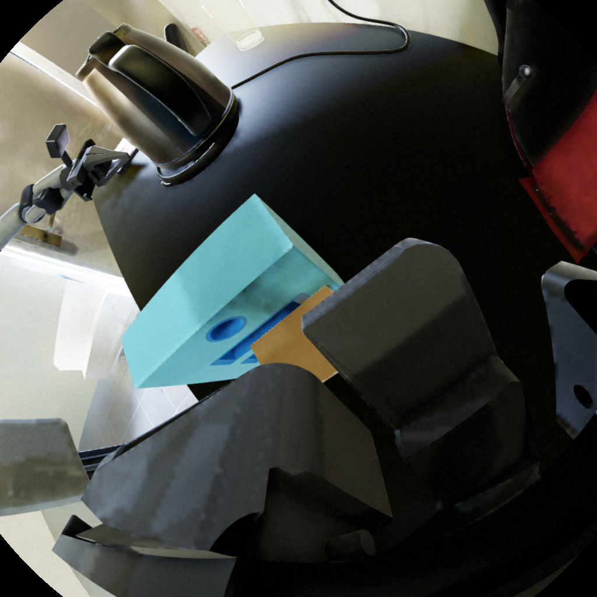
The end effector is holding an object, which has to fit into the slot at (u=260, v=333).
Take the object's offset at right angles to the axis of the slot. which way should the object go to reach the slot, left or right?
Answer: left
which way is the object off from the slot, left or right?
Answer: right
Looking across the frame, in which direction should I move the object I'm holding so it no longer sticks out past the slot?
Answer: To the left.
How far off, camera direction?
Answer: 4.7 mm too close to the camera.
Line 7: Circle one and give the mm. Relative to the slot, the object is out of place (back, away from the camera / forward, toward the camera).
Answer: Forward, toward the camera, 4.7 mm
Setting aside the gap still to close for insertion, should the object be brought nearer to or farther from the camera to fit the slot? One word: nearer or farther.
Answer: farther
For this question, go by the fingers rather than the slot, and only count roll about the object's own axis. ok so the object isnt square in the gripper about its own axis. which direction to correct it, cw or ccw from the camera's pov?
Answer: cw
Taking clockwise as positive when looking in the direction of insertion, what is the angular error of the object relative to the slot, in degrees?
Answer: -2°
